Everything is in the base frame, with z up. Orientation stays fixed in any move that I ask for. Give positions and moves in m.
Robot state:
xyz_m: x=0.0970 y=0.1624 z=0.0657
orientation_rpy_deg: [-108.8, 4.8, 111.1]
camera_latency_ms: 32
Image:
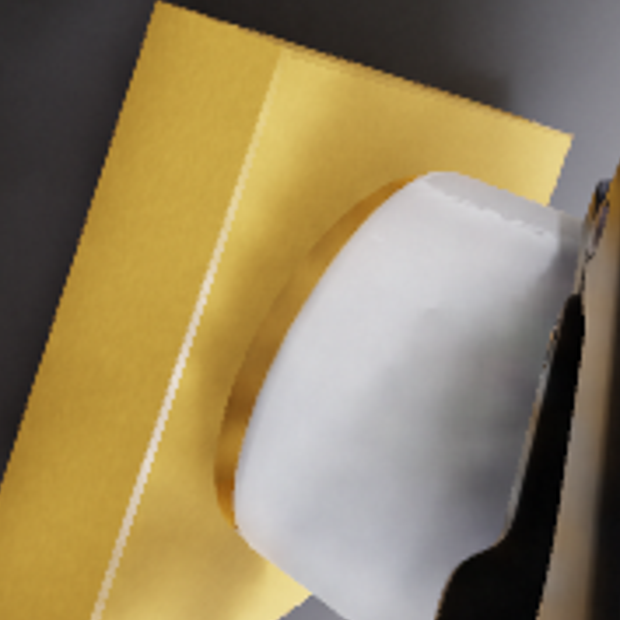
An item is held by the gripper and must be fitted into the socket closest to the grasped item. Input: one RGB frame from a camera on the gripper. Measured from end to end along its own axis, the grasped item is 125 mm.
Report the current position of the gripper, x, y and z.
x=0.0970 y=0.1624 z=0.0657
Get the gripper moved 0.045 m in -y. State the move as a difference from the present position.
x=0.0000 y=-0.0450 z=0.0000
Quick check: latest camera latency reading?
32 ms
